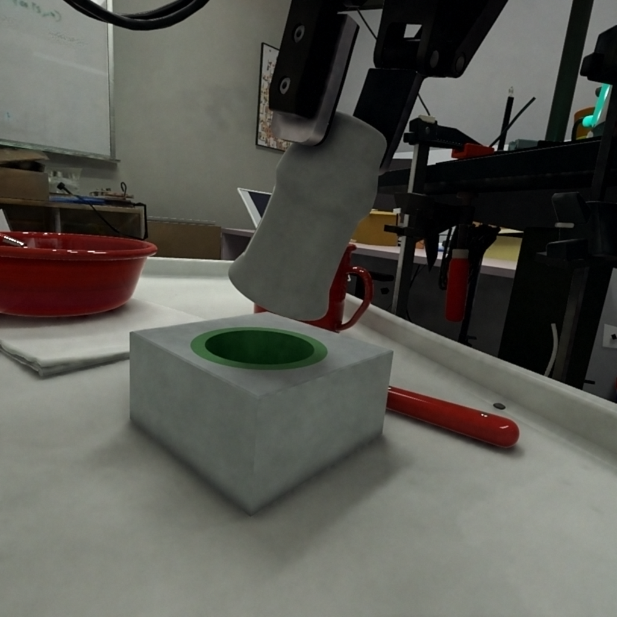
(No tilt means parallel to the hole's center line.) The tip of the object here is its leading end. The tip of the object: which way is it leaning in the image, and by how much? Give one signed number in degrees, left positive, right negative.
18°

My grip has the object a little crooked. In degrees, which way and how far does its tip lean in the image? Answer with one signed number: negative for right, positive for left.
18°

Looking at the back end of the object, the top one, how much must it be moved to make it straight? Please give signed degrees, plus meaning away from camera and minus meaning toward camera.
+13°

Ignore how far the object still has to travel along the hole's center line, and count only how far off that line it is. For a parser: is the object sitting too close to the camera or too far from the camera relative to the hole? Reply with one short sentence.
It is too close to the camera.

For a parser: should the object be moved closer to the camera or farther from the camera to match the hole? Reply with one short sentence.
It should be moved farther from the camera.

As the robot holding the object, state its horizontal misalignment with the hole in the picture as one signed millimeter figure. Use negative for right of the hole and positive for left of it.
-5.8 mm

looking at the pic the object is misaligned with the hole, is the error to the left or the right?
to the right
